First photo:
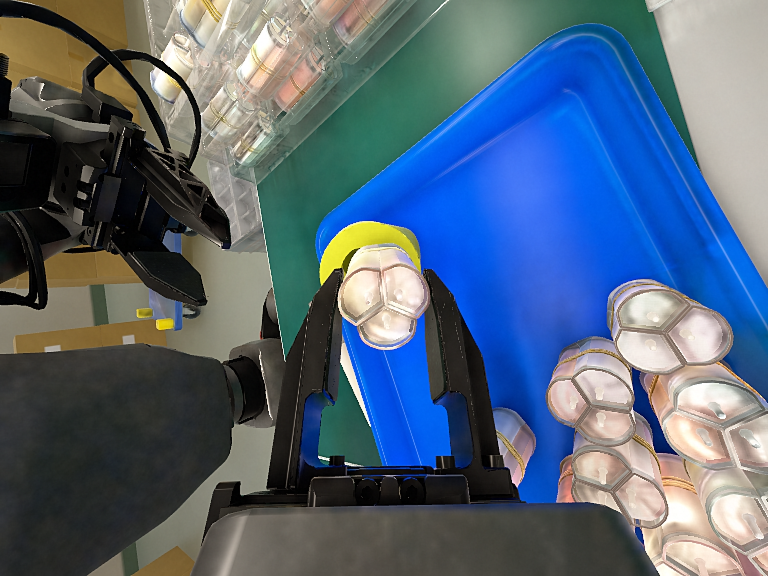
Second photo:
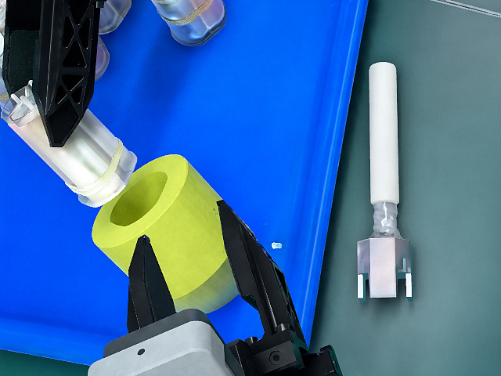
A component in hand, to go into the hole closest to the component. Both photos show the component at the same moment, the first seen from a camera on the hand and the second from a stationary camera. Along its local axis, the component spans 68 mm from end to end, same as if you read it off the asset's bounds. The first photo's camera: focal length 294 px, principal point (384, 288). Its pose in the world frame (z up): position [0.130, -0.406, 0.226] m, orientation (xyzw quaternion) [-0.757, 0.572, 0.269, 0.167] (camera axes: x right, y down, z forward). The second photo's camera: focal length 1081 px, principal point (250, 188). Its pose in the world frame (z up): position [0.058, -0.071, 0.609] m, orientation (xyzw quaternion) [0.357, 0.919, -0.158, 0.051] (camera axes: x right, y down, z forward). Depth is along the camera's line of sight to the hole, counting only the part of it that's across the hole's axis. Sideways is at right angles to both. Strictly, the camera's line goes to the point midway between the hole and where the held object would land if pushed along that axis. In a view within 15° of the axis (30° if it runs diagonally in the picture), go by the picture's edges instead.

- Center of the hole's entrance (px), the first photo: (371, 274)
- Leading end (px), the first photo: (381, 274)
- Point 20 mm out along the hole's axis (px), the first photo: (373, 281)
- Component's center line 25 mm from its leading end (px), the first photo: (382, 283)
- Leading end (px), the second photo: (108, 180)
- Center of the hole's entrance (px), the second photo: (138, 199)
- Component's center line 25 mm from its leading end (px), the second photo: (77, 148)
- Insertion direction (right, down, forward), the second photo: [0.59, 0.66, 0.46]
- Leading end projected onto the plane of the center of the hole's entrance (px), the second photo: (130, 202)
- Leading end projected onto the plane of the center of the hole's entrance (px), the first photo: (378, 268)

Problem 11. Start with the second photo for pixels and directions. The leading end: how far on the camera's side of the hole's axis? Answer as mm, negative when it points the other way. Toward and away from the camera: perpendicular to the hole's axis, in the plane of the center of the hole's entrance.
-4.4

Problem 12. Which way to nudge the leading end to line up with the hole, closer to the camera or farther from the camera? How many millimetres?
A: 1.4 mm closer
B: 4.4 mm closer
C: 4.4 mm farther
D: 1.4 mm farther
B

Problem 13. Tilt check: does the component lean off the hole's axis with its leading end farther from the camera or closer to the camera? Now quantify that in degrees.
4° farther

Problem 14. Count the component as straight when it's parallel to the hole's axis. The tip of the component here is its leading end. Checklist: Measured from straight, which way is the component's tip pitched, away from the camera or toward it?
The tip is pitched 4° away from the camera.

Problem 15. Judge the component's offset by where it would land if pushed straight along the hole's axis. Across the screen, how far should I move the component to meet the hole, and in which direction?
4.3 mm to the right

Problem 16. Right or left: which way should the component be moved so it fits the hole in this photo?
right

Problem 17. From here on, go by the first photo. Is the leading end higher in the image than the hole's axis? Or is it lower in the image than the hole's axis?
Higher

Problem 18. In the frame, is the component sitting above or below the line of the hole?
Above
